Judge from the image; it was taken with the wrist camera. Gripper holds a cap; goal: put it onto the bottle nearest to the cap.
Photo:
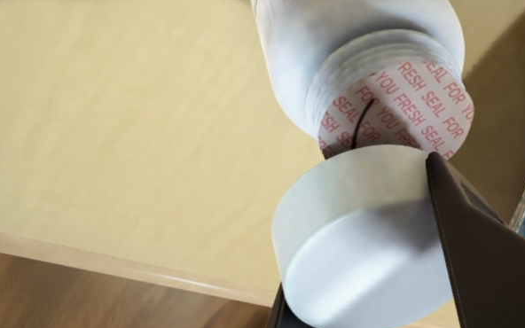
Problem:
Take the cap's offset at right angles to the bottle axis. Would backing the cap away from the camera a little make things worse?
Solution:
Yes
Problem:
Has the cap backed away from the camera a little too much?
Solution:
Yes
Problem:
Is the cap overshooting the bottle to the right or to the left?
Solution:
left
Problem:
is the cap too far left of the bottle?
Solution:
yes
